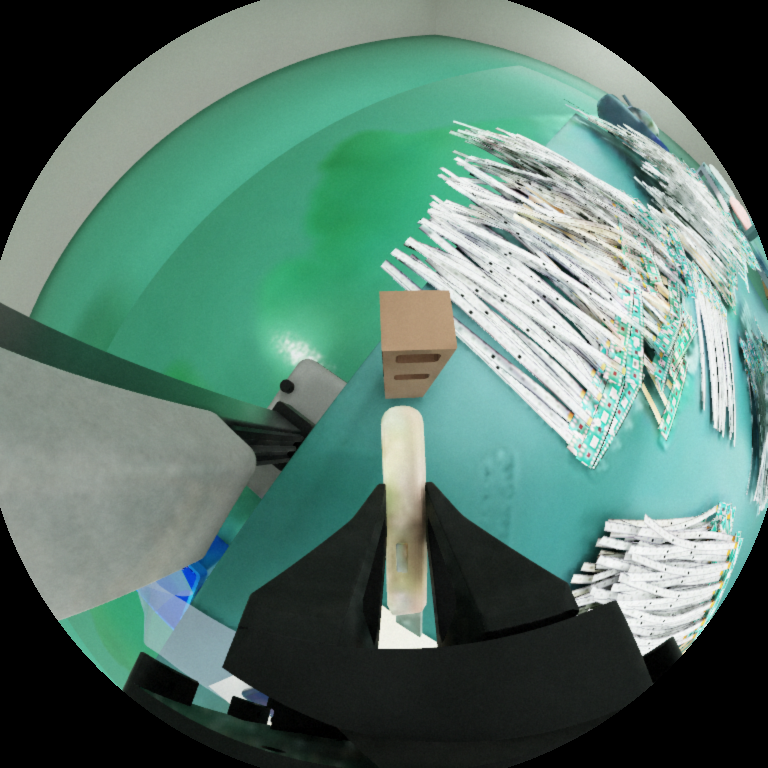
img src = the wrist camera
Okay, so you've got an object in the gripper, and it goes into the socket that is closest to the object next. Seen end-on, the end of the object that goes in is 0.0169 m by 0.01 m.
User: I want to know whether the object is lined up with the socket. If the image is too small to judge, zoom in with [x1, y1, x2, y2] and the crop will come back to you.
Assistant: [280, 340, 530, 590]
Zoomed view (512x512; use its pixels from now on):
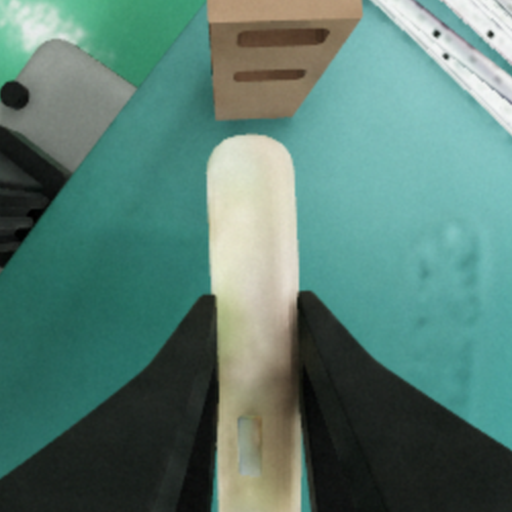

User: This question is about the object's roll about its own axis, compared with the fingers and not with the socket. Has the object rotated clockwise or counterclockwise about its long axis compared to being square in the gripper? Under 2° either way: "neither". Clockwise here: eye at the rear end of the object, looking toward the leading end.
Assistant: Counterclockwise

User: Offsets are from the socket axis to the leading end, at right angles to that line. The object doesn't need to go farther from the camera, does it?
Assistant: No, it doesn't.

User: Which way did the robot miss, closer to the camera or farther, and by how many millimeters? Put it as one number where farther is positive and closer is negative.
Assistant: +3.4 mm

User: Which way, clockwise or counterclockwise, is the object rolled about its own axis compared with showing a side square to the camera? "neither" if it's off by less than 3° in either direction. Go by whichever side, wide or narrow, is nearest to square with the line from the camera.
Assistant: Counterclockwise

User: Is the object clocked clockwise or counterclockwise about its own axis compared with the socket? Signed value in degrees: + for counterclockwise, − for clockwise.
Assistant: +23

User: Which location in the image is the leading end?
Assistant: (249, 136)

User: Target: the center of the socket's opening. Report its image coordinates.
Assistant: (282, 38)

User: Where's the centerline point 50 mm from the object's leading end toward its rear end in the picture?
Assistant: (257, 376)

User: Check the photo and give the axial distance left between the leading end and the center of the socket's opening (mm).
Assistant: 19.4 mm

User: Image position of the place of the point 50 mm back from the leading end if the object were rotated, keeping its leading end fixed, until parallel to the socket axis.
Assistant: (258, 376)

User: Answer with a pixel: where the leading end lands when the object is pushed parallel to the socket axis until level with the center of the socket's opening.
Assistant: (244, 45)
